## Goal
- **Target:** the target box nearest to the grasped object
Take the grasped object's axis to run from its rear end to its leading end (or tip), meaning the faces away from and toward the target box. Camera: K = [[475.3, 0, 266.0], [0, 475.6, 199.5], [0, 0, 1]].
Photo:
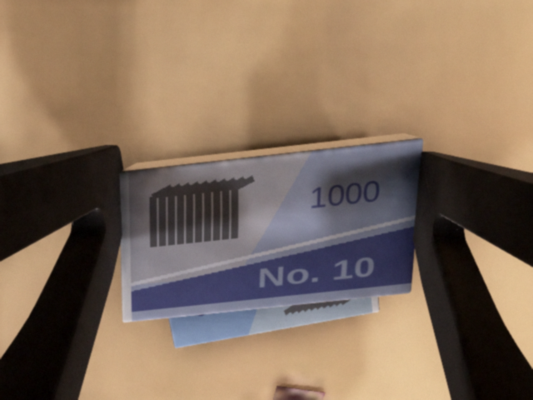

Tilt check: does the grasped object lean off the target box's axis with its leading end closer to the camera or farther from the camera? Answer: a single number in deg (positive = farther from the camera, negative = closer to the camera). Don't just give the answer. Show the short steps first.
If it were straight, the grasped object would be seen about 16° from end-on
It's seen about 15° from end-on
Its rear end leans 16 - 15 = 1° closer to the camera, so its leading end points farther from the camera
Answer: 1
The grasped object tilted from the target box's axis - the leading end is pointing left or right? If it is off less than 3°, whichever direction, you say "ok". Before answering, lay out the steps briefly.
Leading end at (266, 218)
10 mm back along its center line: (266, 230)
If it were straight, that would be at (266, 231)
The difference has a component of 0.6 px right
At about 4.78 px/mm, that's 0.6 / 4.78 = 0.1 mm
Its rear end leans asin(0.1 / 10) = 1° that way, so its leading end points left
Answer: ok
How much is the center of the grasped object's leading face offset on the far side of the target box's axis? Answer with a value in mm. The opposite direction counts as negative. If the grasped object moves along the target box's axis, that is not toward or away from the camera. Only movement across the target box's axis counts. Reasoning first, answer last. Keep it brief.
Leading end at (266, 218), target box at (267, 270)
Gap along the axis ≈ 4.0 mm
Pushed straight on, it lands at (266, 214)
Its miss has a component of 56.2 px closer to the camera
Scale that way ≈ 3.94 px/mm
Offset = 56.2 / 3.94 = 14.3 mm
Answer: -14.3
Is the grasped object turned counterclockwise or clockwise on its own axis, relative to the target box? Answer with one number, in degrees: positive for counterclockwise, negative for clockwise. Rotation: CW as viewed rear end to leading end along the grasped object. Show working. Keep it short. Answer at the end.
Across its leading end, its midline runs from (128, 233) to (405, 203)
Matched to the target box, that would run from (130, 242) to (404, 194)
So it's rolled about 4° clockwise
Answer: -4
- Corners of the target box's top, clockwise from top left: (143, 221), (369, 182), (386, 316), (174, 350)
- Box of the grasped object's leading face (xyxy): [134, 133, 403, 297]
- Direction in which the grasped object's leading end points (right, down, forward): [-0.01, -0.21, 0.98]
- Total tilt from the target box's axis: 1°
